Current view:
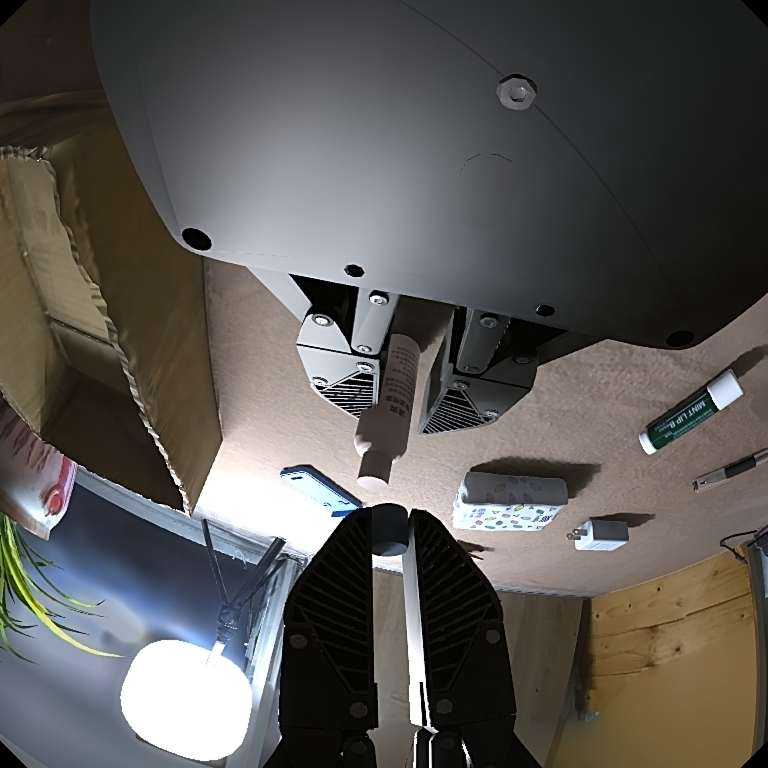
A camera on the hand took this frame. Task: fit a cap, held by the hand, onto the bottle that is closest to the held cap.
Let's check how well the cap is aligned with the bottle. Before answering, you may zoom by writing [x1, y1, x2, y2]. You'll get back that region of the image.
[330, 460, 440, 570]
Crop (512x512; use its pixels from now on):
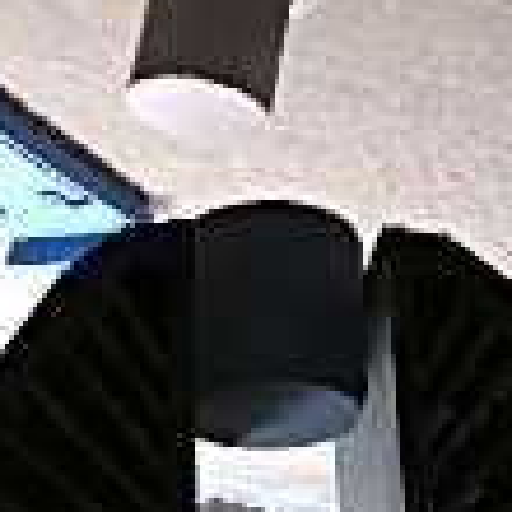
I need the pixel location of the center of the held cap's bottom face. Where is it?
(265, 243)
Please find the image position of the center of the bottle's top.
(197, 111)
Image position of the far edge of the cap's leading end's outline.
(257, 288)
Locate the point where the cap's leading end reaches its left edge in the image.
(168, 240)
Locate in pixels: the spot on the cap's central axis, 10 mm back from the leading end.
(270, 357)
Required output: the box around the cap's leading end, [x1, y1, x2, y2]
[169, 195, 362, 288]
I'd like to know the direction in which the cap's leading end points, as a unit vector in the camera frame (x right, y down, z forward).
[-0.03, -0.65, 0.76]
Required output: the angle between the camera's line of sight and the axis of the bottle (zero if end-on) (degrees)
65
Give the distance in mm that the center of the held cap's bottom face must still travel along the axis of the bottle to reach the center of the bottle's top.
8.1 mm
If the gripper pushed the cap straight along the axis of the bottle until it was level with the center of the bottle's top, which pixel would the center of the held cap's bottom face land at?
(281, 152)
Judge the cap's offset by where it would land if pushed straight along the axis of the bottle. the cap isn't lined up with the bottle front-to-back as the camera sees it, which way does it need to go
forward, toward the camera
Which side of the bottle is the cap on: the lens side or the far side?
the far side
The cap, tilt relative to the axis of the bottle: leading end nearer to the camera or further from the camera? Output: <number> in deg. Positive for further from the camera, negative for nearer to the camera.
9
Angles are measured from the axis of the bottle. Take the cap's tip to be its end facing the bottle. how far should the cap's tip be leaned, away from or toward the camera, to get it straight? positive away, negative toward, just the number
-9°
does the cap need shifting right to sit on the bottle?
no
